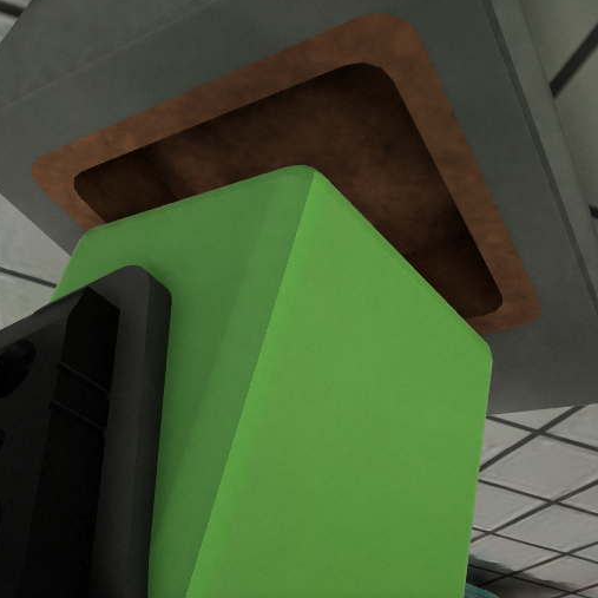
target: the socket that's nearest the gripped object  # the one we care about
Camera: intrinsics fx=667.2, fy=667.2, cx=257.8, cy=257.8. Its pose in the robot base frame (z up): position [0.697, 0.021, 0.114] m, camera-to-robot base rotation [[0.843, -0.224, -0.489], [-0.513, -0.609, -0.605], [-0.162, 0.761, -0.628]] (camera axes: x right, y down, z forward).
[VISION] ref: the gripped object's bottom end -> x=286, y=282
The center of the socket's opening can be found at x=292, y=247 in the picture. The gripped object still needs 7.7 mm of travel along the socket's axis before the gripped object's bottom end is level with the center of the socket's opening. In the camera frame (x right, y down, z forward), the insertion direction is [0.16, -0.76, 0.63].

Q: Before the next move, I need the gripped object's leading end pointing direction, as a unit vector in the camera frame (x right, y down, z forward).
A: [0.28, -0.84, 0.47]
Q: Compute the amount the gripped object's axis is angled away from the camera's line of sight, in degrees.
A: 63°
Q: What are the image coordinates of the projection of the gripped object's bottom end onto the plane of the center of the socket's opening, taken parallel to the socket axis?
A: x=292, y=246
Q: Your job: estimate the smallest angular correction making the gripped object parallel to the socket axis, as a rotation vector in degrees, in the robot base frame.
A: [-5, 11, 0]
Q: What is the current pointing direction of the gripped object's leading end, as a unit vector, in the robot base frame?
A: [0.19, 0.08, -0.98]
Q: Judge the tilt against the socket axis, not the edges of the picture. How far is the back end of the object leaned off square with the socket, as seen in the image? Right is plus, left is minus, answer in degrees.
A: -6°
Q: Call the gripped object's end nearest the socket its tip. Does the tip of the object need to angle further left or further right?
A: Further left
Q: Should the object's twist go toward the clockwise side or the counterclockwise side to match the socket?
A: clockwise
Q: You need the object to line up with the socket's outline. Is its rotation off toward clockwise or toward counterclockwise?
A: It's off toward counterclockwise.
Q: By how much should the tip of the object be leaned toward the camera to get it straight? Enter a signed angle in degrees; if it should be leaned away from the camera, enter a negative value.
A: -10°
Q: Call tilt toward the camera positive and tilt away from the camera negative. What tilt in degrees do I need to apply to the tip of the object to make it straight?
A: -10°
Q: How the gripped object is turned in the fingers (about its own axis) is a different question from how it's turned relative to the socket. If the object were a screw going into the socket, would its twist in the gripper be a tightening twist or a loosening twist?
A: It would be a loosening twist of 8 degrees.
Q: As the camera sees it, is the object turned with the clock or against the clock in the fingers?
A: against
